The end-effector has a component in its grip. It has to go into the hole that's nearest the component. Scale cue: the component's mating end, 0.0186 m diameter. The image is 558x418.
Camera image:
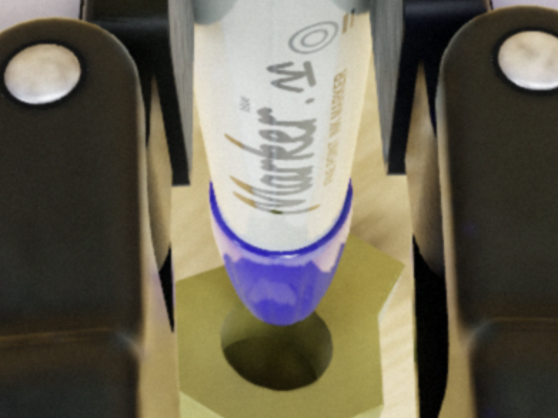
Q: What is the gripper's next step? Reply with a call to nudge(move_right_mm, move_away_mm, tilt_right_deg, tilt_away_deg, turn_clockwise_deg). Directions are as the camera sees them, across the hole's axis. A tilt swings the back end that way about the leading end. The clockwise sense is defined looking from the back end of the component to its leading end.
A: nudge(2.0, -8.3, 5, 21, 0)
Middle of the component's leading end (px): (281, 286)
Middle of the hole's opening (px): (277, 341)
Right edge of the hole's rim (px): (332, 357)
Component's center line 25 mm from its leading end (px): (281, 237)
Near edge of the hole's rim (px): (263, 388)
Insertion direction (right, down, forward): [-0.17, 0.66, 0.73]
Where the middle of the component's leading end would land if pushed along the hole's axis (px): (276, 302)
